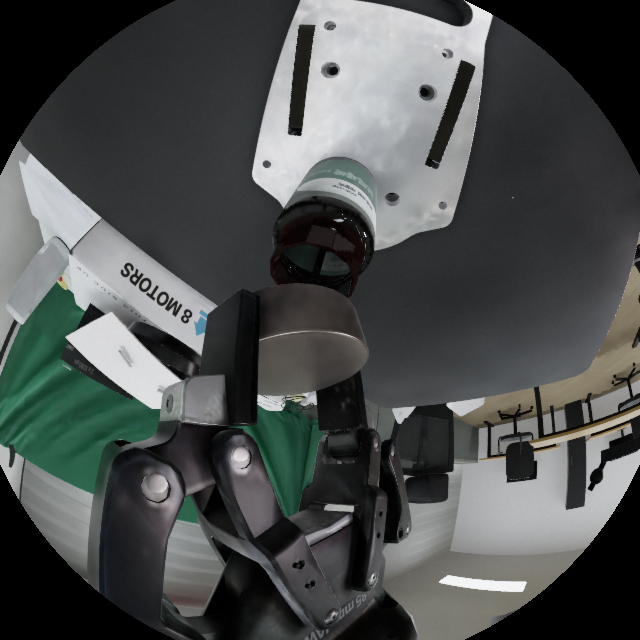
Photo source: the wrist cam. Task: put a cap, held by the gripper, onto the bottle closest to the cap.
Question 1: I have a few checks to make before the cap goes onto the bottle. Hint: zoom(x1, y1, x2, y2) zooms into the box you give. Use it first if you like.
zoom(160, 130, 420, 390)
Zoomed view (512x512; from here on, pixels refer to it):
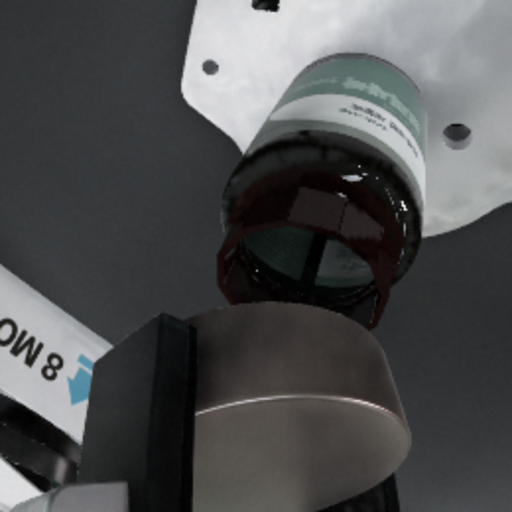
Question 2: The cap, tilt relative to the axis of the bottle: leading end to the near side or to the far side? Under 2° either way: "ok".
far side
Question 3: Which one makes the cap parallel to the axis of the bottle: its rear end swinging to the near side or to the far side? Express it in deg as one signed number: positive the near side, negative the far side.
-6
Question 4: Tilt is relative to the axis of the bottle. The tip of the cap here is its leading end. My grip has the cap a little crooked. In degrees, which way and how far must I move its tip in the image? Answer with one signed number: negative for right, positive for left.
-21°
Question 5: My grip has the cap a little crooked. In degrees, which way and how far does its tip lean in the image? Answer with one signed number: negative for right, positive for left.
21°
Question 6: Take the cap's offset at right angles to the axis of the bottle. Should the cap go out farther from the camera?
Yes
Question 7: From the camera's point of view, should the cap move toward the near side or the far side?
Toward the far side.
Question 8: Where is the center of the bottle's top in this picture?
(299, 291)
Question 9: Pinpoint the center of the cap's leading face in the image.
(255, 395)
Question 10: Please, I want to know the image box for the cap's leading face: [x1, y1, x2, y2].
[119, 301, 386, 455]
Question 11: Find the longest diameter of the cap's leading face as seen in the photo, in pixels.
268
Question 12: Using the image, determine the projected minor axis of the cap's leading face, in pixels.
150
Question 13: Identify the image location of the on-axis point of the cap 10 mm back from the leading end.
(261, 439)
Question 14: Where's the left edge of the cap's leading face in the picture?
(119, 396)
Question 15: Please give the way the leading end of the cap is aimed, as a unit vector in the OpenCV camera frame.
[-0.18, -0.81, 0.56]
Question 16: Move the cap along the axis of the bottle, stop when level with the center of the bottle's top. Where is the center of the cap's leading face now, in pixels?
(299, 258)
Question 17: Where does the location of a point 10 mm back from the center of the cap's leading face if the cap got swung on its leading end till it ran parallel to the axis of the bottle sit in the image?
(241, 439)
